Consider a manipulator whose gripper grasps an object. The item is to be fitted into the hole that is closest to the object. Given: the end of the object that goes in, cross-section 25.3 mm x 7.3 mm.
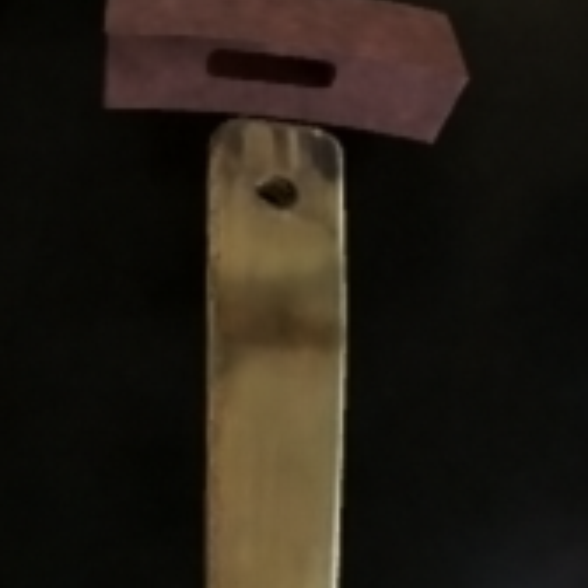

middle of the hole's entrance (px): x=271, y=68
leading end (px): x=277, y=127
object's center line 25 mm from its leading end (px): x=276, y=231
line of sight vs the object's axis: 57°
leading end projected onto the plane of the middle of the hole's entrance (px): x=270, y=69
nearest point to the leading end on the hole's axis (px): x=278, y=126
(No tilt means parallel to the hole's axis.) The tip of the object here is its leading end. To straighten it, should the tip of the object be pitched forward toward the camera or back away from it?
The tip should be pitched back away from the camera.
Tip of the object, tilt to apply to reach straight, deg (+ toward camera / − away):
-15°
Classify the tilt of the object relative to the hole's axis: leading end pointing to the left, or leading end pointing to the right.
right
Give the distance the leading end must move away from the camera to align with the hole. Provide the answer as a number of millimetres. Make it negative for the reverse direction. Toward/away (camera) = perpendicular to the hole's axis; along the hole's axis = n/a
-0.2
